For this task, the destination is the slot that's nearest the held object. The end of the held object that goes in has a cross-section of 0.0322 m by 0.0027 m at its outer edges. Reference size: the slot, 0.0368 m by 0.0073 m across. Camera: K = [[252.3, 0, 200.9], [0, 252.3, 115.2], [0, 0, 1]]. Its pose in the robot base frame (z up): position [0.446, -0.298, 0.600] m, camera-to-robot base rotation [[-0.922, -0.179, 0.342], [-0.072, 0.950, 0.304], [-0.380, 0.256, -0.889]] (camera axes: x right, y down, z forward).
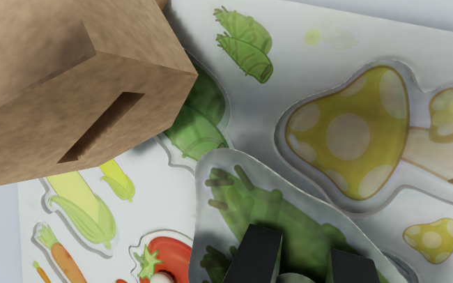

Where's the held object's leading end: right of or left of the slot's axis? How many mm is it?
right, 25 mm

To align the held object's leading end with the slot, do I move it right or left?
left

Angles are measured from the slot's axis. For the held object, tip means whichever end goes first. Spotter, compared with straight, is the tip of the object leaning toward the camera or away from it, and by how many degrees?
Away from the camera, 2°

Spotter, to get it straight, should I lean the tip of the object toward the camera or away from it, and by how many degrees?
Toward the camera, 2°

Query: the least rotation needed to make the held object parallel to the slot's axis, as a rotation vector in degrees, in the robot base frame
[-2, -2, -1]

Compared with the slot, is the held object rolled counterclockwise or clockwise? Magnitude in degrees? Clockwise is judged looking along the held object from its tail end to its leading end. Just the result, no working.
clockwise, 14°

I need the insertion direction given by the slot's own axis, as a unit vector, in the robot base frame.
[0.68, -0.67, -0.30]

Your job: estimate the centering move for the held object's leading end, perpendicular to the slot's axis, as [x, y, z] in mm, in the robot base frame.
[17.0, 10.1, 15.8]

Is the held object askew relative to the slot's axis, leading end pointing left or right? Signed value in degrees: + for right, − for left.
+1
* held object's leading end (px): [208, 152]
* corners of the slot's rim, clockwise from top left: [123, 91], [145, 93], [79, 160], [56, 163]
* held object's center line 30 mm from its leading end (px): [266, 262]
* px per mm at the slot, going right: 3.8
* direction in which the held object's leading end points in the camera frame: [-0.45, -0.83, 0.34]
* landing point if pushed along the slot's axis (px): [178, 95]
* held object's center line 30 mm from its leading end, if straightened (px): [267, 260]
